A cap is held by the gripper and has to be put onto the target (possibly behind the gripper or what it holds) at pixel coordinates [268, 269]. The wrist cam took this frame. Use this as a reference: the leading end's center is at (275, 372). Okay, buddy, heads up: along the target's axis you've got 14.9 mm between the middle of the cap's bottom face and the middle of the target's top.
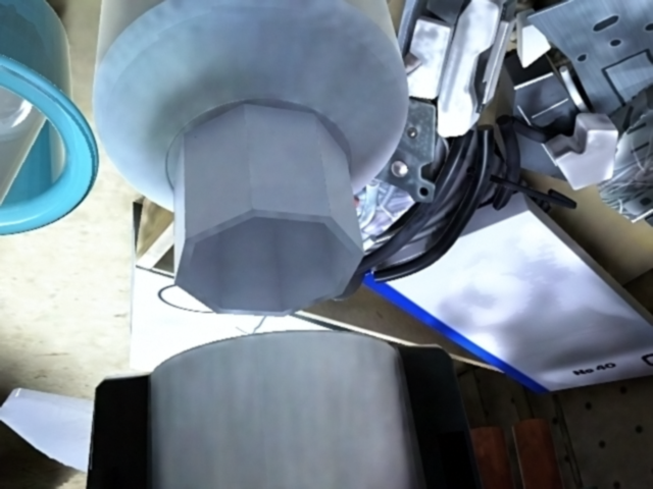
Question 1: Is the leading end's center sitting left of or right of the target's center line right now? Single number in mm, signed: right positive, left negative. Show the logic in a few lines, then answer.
Leading end at (275, 372), target at (268, 269)
Gap along the axis ≈ 14.9 mm
Pushed straight on, it lands at (267, 278)
Its miss has a component of 2.6 px left
Scale that way ≈ 7.08 px/mm
Offset = 2.6 / 7.08 = 0.4 mm
Final answer: -0.4
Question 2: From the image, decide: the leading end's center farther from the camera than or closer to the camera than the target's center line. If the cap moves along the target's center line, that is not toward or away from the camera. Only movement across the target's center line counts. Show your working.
Leading end at (275, 372), target at (268, 269)
Gap along the axis ≈ 14.9 mm
Pushed straight on, it lands at (267, 278)
Its miss has a component of 8.6 px farther from the camera
Scale that way ≈ 3.96 px/mm
Offset = 8.6 / 3.96 = 2.2 mm
Final answer: farther
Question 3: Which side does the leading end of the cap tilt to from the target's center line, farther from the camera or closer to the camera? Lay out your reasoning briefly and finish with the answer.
If it were straight, the cap would be seen about 64° from end-on
It's seen about 73° from end-on
Its back end leans 73 - 64 = 9° farther from the camera, so its leading end points closer to the camera
Final answer: closer
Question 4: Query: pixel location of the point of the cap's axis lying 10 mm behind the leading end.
(282, 449)
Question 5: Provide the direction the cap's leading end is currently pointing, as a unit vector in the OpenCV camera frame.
[-0.11, -0.89, 0.44]
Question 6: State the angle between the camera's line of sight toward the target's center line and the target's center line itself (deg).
55
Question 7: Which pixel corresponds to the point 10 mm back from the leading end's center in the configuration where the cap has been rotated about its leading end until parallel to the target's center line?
(281, 445)
